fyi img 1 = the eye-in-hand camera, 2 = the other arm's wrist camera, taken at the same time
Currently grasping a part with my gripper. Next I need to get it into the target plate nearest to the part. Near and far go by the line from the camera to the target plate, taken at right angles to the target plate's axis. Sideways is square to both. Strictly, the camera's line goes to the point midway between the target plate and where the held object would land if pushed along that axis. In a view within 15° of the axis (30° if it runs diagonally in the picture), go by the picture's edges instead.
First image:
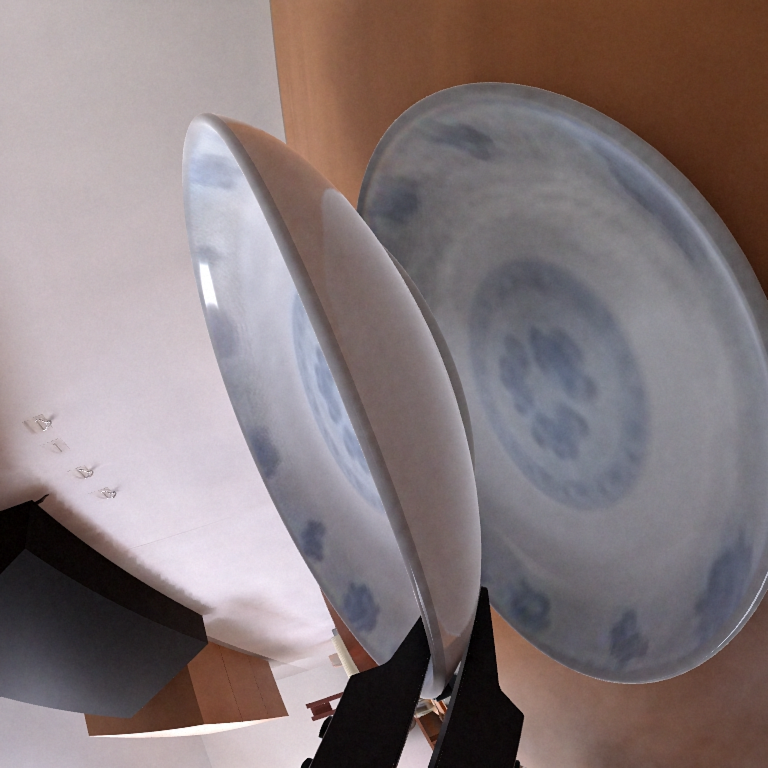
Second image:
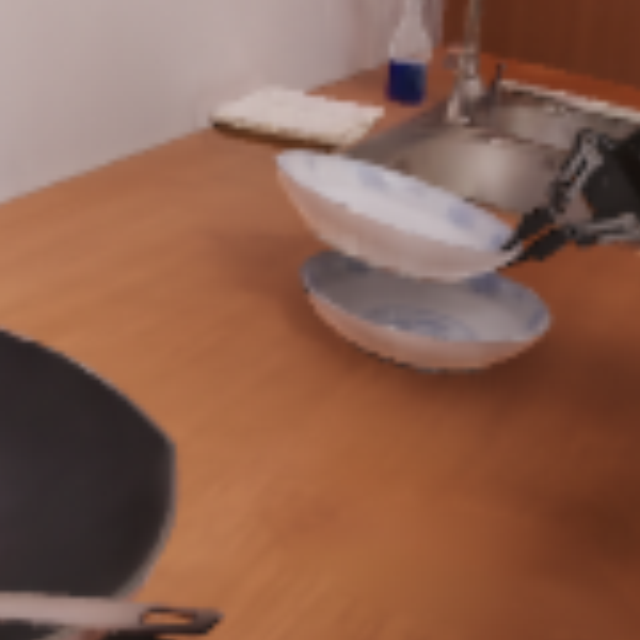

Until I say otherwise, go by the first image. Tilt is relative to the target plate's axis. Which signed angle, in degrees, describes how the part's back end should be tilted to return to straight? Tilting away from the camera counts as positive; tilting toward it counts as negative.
+9.5°

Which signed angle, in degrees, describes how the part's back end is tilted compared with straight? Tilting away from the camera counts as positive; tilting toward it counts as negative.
-9.5°

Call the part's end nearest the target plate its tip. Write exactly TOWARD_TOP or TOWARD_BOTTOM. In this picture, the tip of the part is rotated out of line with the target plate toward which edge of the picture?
TOWARD_TOP

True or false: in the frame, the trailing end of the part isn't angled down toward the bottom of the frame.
False

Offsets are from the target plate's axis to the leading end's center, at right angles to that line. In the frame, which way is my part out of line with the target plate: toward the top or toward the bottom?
top

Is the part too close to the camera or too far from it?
Too far
